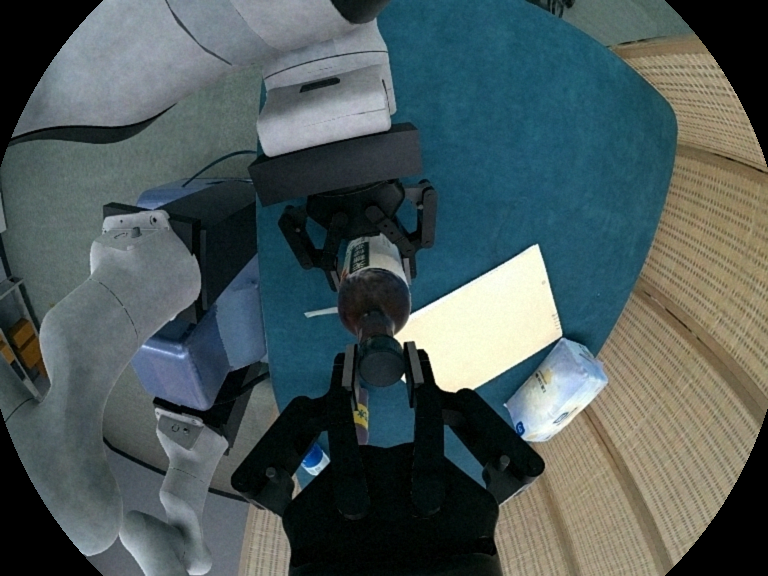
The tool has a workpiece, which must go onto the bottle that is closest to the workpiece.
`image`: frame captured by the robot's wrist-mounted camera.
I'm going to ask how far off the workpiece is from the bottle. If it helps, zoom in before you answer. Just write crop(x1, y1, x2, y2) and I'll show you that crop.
crop(330, 290, 430, 390)
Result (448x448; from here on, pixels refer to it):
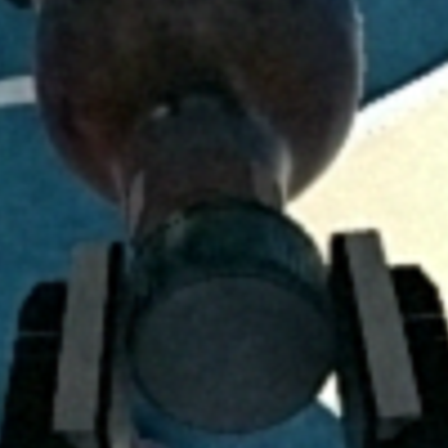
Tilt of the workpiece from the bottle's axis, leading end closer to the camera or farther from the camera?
Farther
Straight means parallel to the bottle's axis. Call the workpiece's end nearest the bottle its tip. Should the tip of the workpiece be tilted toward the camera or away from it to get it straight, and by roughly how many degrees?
Toward the camera, 10°
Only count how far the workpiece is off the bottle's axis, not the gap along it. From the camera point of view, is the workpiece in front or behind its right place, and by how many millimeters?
In front, 3.8 mm
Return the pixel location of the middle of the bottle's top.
(203, 238)
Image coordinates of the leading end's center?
(227, 284)
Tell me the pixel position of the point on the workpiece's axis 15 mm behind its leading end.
(231, 341)
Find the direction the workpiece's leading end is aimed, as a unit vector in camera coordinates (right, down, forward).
[-0.05, -0.32, 0.95]
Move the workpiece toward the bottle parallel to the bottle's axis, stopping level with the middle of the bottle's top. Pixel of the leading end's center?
(223, 219)
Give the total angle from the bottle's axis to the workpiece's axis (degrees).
10°
